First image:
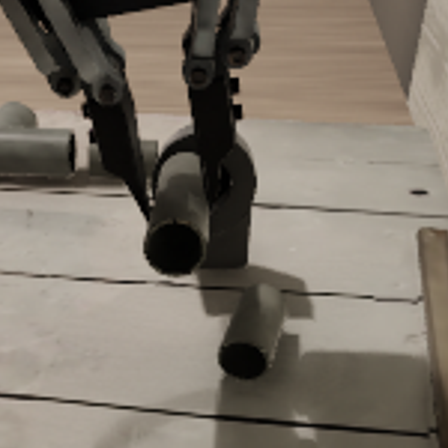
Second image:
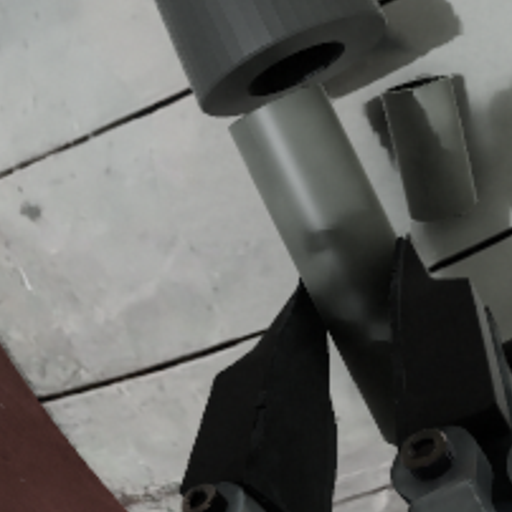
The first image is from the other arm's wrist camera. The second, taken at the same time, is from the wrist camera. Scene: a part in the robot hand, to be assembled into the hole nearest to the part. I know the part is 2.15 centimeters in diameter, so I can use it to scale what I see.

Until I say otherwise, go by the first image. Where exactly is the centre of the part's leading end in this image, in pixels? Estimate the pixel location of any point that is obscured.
[185, 177]
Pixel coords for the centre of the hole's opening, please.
[203, 185]
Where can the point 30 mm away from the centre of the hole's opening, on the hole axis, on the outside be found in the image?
[201, 200]
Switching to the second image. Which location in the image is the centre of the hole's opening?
[296, 70]
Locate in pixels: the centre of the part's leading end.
[274, 106]
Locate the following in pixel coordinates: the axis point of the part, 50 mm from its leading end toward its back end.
[379, 318]
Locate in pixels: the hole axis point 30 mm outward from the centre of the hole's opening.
[358, 195]
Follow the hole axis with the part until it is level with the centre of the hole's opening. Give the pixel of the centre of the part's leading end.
[262, 81]
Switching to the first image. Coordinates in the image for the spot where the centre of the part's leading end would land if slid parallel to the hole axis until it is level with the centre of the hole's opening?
[186, 175]
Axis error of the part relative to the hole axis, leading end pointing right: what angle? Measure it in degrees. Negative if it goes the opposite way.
0
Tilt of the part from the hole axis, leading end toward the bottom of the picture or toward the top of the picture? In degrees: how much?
up, 7 deg
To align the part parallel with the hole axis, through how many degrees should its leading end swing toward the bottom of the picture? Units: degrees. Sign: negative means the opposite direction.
7
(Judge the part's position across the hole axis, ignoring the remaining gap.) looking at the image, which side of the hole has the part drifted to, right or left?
left
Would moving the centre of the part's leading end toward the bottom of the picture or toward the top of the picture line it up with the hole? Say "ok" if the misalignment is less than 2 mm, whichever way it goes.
down
